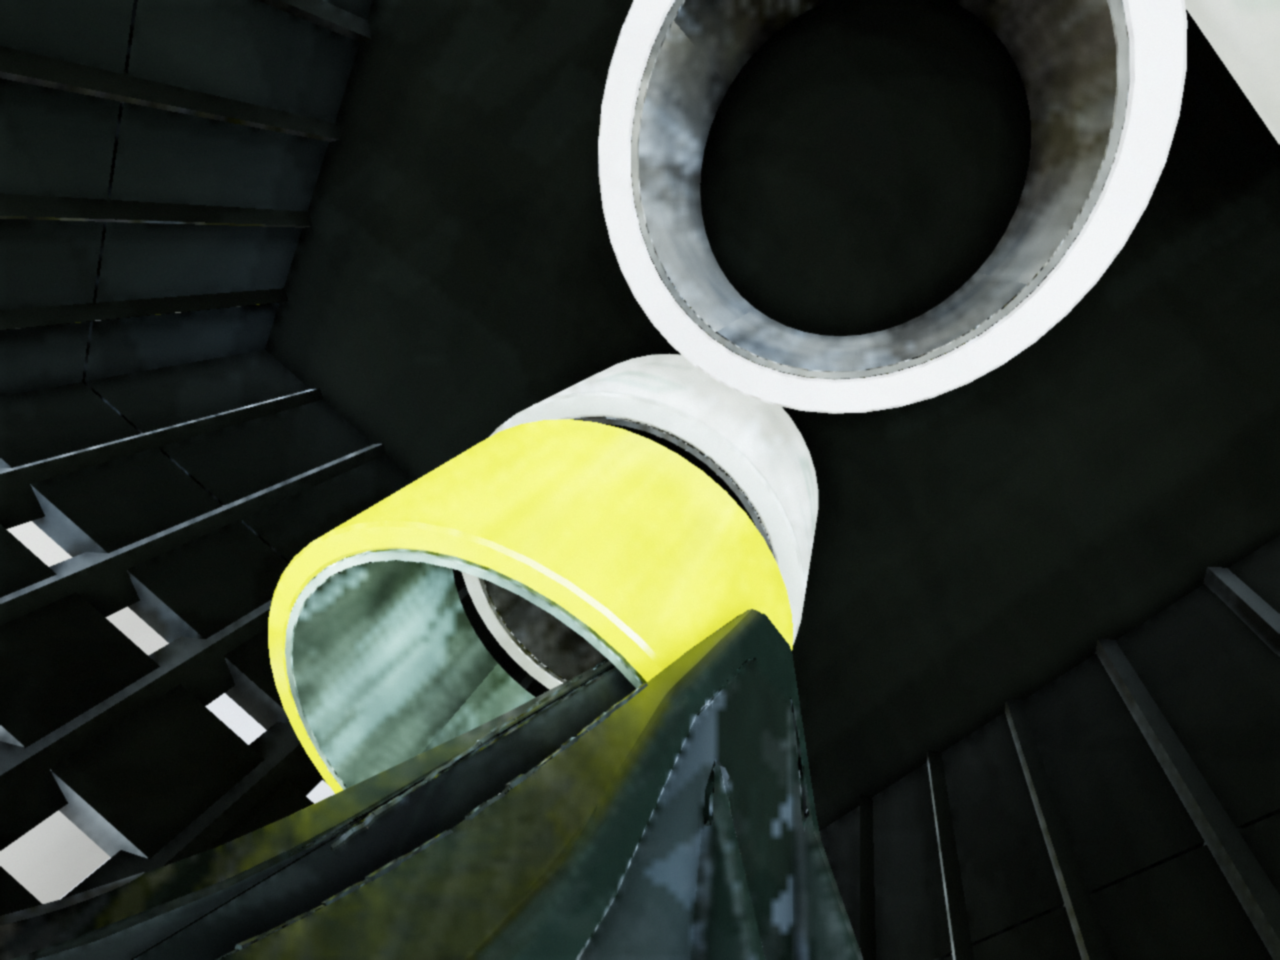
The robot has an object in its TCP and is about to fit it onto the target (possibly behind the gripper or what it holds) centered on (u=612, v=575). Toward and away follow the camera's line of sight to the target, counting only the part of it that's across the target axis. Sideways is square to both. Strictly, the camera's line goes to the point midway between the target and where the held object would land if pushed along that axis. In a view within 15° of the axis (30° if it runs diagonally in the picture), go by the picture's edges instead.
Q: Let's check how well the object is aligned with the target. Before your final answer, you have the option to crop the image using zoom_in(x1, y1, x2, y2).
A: zoom_in(310, 170, 970, 830)
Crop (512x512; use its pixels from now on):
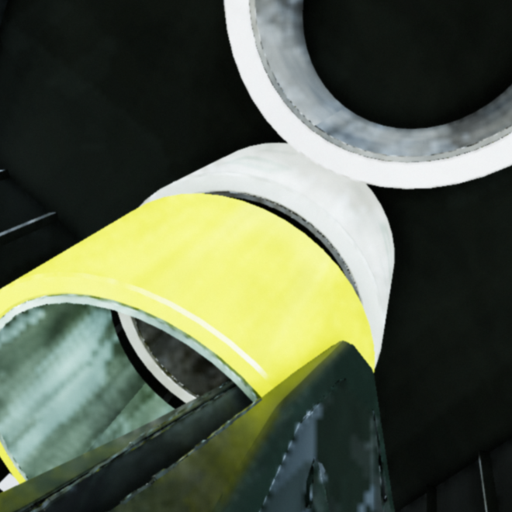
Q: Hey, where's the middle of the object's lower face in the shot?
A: x=220, y=338
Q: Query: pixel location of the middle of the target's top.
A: x=234, y=314
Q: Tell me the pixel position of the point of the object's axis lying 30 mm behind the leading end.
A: x=166, y=410
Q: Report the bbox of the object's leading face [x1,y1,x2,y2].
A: [93, 193, 374, 455]
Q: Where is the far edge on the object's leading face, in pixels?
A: x=163, y=414
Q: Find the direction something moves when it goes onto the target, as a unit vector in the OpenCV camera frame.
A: [0.32, -0.34, 0.88]
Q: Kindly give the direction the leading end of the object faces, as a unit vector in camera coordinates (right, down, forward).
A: [0.36, -0.40, 0.85]
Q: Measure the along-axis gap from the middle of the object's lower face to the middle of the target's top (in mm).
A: 13 mm
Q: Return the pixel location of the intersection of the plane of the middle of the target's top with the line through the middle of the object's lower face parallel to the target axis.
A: x=235, y=317
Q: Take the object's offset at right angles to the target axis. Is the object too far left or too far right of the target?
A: right
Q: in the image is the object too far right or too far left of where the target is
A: too far right
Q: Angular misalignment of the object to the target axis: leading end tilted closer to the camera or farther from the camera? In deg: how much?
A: Closer, 4°
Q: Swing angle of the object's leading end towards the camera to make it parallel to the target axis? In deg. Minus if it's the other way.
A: -4
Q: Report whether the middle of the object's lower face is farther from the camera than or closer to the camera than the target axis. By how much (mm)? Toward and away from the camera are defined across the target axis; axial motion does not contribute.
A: Farther, 1 mm
